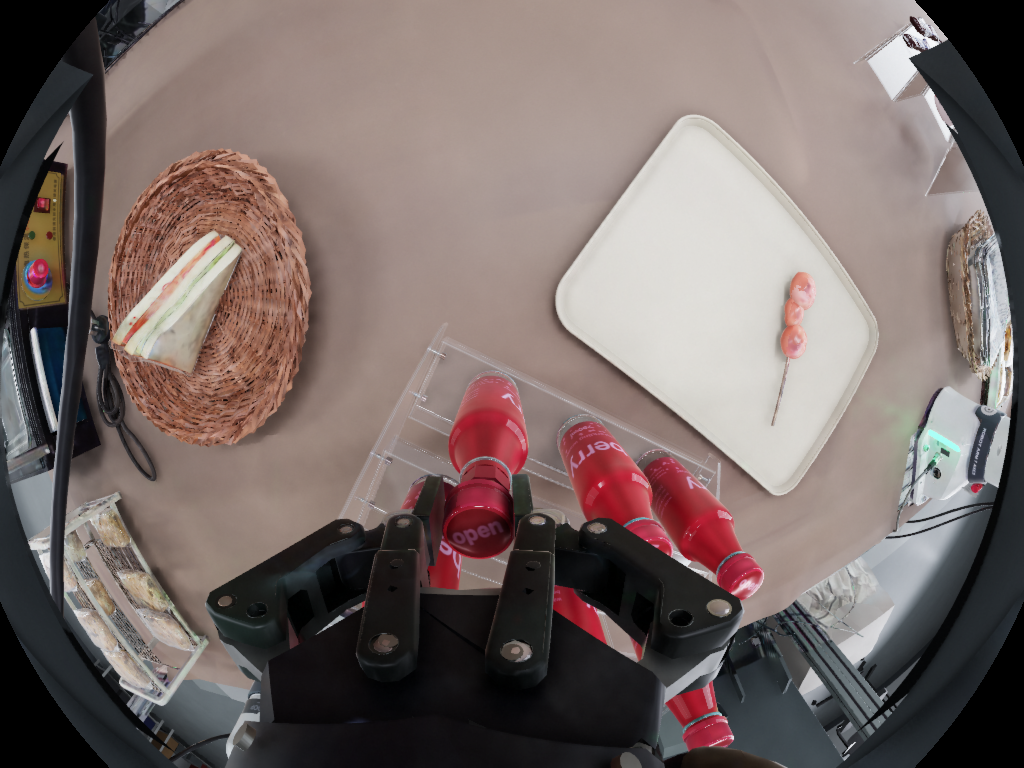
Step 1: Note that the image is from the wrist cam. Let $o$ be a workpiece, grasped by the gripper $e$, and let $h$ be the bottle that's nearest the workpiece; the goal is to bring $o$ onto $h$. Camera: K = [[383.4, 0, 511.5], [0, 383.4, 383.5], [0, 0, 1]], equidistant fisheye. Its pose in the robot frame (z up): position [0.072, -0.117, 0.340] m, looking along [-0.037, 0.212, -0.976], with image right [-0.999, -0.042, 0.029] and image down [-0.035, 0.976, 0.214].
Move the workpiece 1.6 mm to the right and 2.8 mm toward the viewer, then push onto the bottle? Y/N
No. That move goes the wrong way. Swing the workpiece's rear end 4° toward the viewer, pivoting on its leading end. Move the workpiece 1.6 mm to the right and 2.8 mm away from the viewer. Then push it straight on.
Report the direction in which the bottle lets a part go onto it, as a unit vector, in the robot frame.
[0.00, 0.00, -1.00]
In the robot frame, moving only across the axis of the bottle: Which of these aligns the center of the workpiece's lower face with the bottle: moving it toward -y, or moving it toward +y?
+y
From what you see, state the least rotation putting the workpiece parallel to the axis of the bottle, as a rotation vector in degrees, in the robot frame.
[4, 1, 0]
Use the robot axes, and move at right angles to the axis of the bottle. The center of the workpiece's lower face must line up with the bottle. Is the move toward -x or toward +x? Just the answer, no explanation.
-x
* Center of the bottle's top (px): (484, 499)
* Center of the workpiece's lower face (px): (479, 508)
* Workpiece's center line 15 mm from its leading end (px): (478, 530)
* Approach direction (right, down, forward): [-0.03, -0.21, 0.98]
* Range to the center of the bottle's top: 17.6 cm
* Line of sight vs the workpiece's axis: 35°
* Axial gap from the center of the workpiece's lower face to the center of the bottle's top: 13.4 mm
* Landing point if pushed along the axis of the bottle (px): (481, 493)
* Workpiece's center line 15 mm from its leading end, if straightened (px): (477, 528)
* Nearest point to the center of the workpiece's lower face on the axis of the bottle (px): (482, 514)
